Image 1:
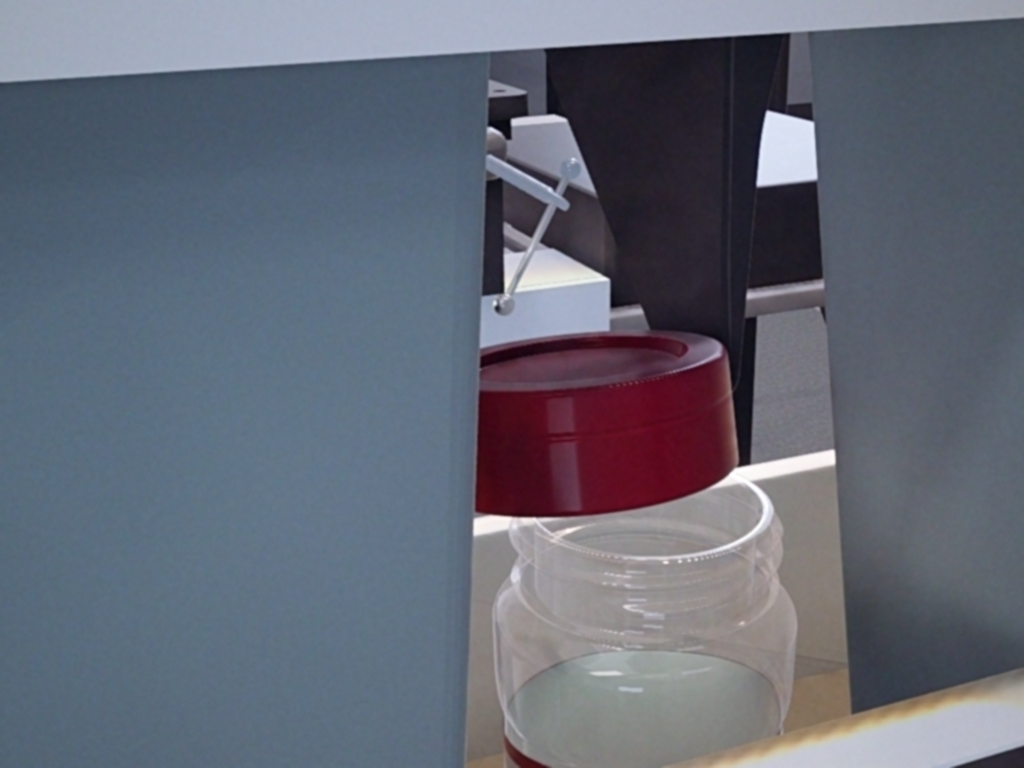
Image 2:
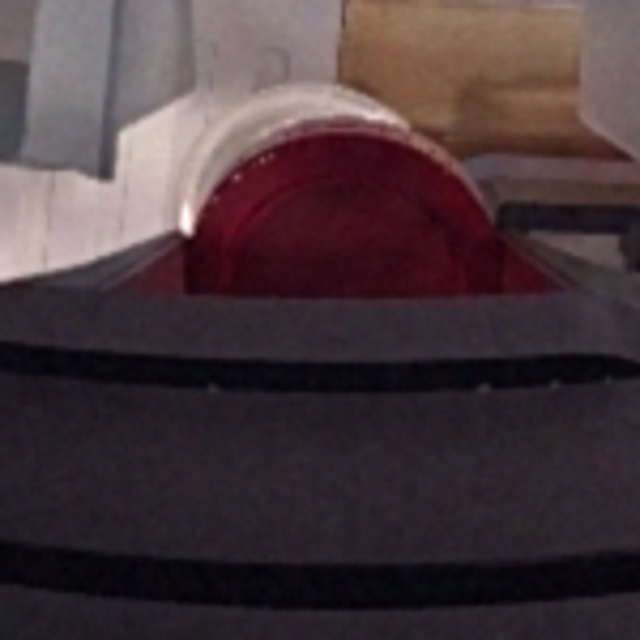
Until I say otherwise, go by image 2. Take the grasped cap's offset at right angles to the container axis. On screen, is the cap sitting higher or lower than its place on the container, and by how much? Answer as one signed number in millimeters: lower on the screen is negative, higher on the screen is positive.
-6.4 mm
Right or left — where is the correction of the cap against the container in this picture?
Left
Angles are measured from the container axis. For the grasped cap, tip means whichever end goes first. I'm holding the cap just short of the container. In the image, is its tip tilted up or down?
Up
